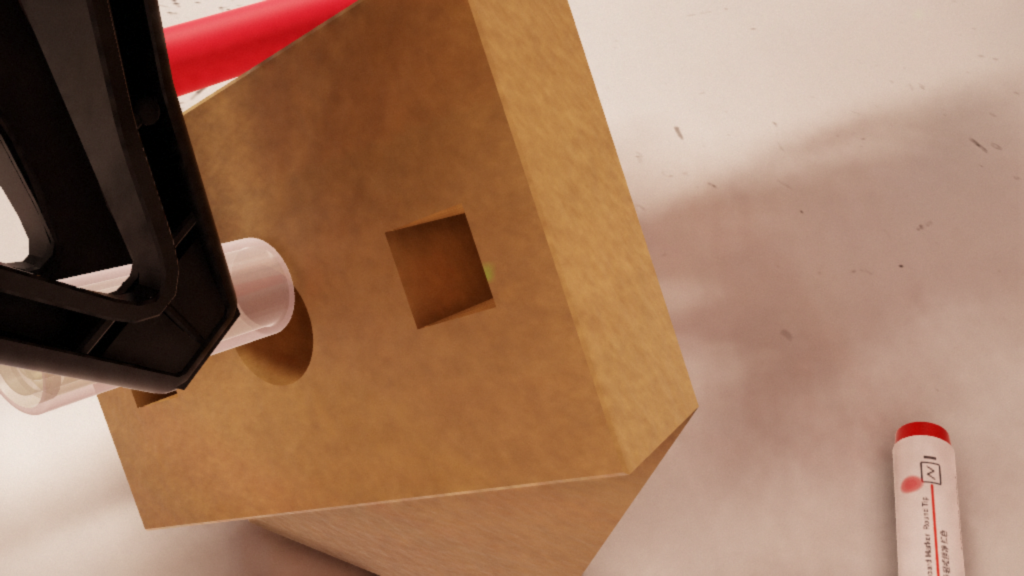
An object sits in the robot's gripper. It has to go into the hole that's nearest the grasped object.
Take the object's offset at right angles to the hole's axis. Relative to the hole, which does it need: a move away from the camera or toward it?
away

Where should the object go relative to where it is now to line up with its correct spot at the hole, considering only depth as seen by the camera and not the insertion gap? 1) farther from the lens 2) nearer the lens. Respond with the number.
1

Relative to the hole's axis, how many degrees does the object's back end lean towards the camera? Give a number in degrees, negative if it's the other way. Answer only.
0

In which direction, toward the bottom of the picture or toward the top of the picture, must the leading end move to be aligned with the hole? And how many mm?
6 mm down

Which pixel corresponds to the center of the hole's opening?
[267, 325]

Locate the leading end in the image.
[259, 286]

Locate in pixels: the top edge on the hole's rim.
[248, 265]

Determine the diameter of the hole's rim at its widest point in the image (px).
125

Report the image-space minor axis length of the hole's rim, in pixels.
81

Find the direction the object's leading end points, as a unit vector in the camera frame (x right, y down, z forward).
[0.53, -0.22, 0.82]

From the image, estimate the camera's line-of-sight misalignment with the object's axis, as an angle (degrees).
52

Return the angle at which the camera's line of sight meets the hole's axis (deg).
52

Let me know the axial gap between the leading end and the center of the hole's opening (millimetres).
1

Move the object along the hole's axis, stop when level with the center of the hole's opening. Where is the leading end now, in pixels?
[264, 285]

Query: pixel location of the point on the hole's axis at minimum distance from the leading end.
[262, 327]
